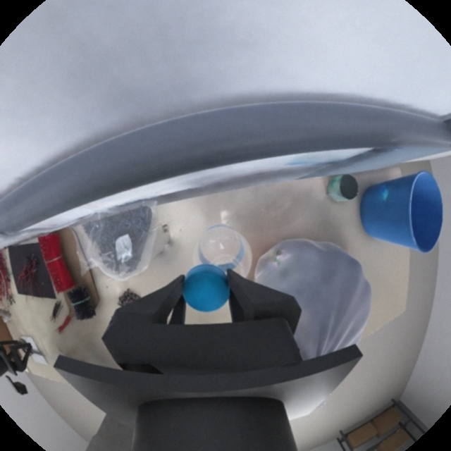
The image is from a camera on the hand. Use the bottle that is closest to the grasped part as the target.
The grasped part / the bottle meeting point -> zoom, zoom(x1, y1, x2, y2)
zoom(150, 210, 290, 350)
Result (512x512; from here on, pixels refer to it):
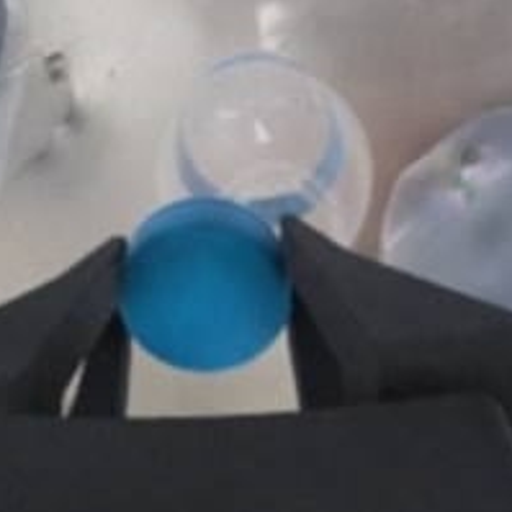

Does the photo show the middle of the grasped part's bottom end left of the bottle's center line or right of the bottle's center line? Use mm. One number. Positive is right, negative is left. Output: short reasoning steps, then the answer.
Leading end at [205, 271], bottle at [279, 247]
Gap along the axis ≈ 3.7 mm
Pushed straight on, it lands at [206, 265]
Its miss has a component of 73.6 px left
Scale that way ≈ 4.87 px/mm
Offset = 73.6 / 4.87 = 15.1 mm
So: -15.1

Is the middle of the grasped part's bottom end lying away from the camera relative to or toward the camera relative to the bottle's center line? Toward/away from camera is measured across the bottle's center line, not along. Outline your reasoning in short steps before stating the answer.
Leading end at [205, 271], bottle at [279, 247]
Gap along the axis ≈ 3.7 mm
Pushed straight on, it lands at [206, 265]
Its miss has a component of 14.9 px away from the camera
Scale that way ≈ 4.55 px/mm
Offset = 14.9 / 4.55 = 3.3 mm
So: Away

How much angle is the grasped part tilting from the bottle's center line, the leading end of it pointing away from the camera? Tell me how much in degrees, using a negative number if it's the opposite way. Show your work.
If it were straight, the grasped part would be seen about 20° from end-on
It's seen about 26° from end-on
Its rear end leans 26 - 20 = 6° away from the camera, so its leading end points toward the camera
So: -6

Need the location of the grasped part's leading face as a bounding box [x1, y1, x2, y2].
[125, 196, 286, 339]

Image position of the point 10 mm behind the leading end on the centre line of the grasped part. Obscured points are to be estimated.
[204, 294]

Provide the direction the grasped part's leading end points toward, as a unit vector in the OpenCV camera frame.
[-0.06, -0.16, 0.99]

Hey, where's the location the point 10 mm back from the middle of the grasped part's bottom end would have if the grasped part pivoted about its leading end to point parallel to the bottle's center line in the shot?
[203, 289]

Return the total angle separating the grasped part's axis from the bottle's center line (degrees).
6
